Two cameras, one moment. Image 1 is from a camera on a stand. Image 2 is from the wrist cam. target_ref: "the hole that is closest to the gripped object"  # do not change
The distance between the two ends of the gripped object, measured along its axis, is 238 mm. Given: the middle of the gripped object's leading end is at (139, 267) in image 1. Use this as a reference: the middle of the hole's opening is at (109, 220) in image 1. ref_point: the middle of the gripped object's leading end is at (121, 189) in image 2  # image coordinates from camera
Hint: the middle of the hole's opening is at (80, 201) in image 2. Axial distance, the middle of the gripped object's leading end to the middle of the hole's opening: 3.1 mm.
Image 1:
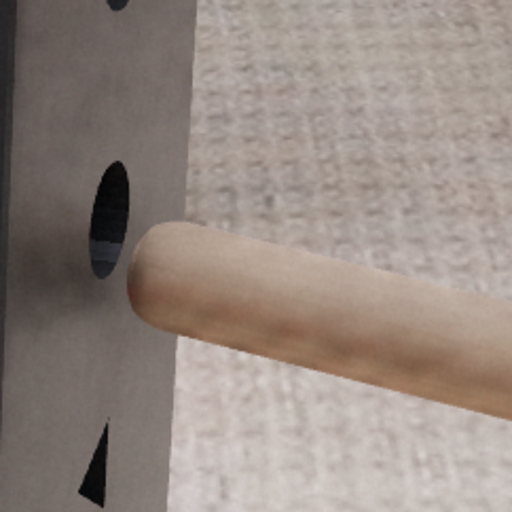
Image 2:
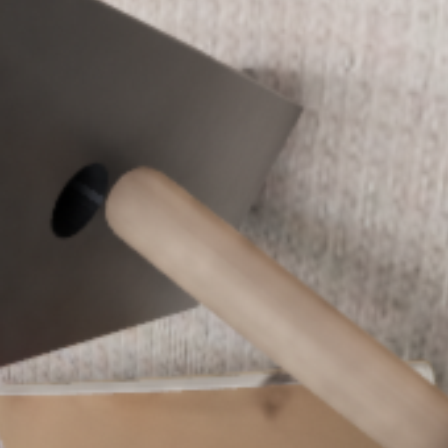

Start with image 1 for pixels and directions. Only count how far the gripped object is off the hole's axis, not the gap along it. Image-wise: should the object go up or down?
Up

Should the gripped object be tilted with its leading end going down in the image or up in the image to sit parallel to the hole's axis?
down

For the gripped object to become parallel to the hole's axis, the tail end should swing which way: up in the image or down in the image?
up

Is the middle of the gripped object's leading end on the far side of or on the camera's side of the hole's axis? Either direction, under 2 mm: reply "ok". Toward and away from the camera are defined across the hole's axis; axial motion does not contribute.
far side

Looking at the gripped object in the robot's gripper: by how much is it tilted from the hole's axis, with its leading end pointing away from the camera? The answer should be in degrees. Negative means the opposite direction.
4.8

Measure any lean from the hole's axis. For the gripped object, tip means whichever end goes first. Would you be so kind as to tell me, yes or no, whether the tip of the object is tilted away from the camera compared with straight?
Yes
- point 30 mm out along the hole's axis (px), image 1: (327, 251)
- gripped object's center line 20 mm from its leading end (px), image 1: (275, 300)
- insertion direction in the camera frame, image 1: [-0.95, -0.14, 0.27]
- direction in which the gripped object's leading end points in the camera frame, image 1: [-0.91, -0.23, 0.35]
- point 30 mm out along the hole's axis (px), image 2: (205, 281)
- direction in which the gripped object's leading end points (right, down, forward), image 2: [-0.79, -0.60, 0.14]
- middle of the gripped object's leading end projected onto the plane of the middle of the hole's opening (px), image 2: (109, 181)
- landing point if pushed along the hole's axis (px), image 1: (117, 264)

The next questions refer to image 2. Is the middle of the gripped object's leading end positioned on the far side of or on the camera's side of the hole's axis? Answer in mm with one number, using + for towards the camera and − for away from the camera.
-6

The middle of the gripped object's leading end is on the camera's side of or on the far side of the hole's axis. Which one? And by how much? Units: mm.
far side, 6 mm

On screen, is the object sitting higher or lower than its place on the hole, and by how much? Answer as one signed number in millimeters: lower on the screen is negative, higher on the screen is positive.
+6 mm

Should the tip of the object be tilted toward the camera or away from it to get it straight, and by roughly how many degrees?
Away from the camera, 4.8°

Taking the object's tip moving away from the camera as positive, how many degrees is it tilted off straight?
-4.8°
